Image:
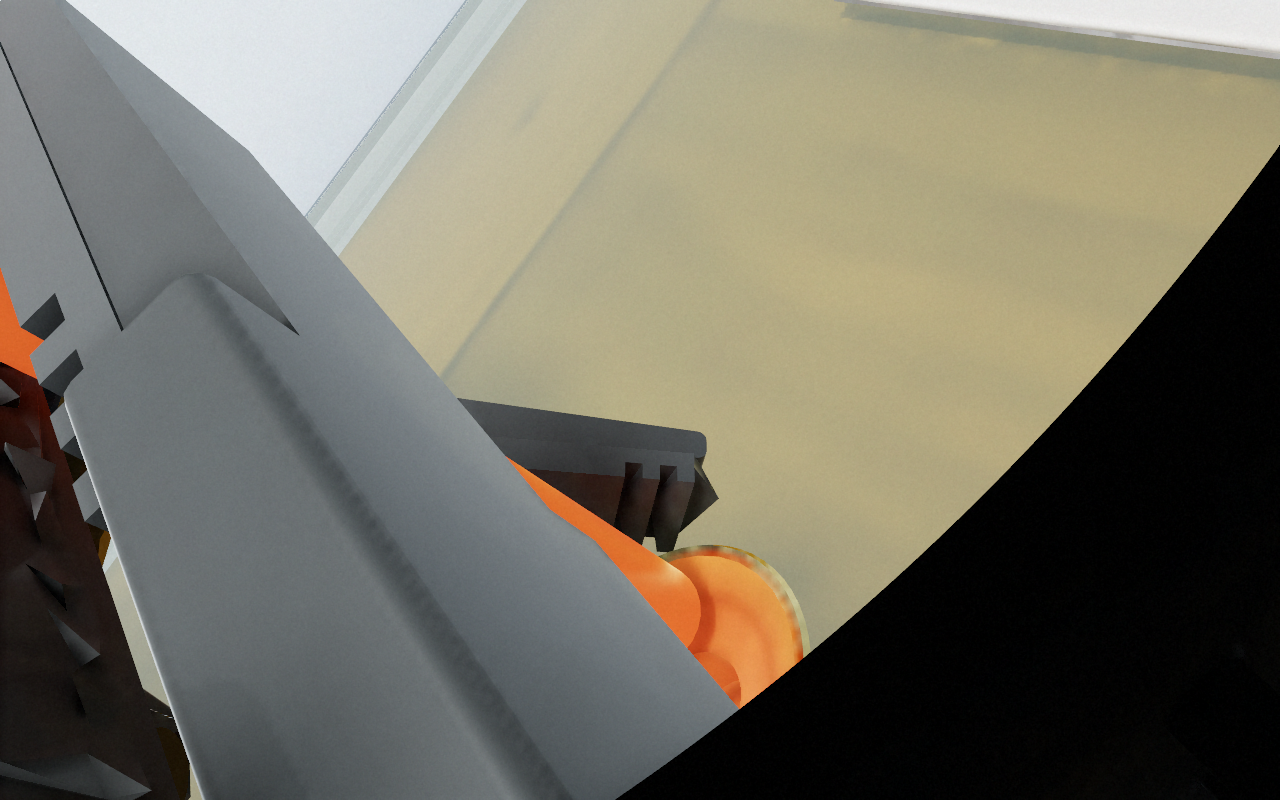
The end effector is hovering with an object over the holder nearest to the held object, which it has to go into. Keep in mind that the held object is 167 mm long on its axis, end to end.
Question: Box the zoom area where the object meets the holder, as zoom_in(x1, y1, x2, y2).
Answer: zoom_in(480, 230, 1050, 800)
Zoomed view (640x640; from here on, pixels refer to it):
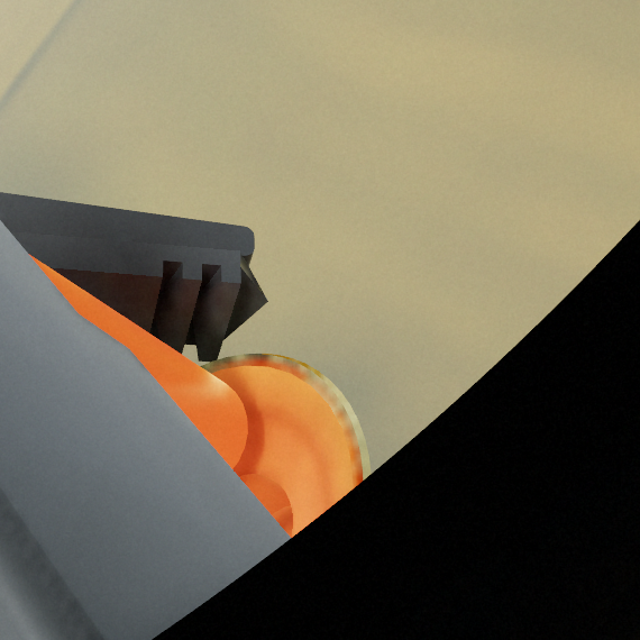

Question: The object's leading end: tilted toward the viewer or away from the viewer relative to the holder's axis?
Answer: away

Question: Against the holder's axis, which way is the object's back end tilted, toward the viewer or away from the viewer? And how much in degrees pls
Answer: 16° toward

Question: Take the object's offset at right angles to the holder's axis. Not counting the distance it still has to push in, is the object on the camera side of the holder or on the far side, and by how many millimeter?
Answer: On the far side, 5 mm.

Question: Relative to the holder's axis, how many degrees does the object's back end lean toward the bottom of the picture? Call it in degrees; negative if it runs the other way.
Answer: 1
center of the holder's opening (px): (211, 517)
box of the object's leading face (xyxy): [146, 378, 251, 493]
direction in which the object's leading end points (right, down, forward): [0.43, 0.38, 0.82]
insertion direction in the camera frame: [0.61, 0.48, 0.63]
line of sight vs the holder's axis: 42°
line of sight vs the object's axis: 28°
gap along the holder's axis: 2 mm
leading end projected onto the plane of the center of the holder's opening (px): (209, 442)
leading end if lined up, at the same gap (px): (199, 510)
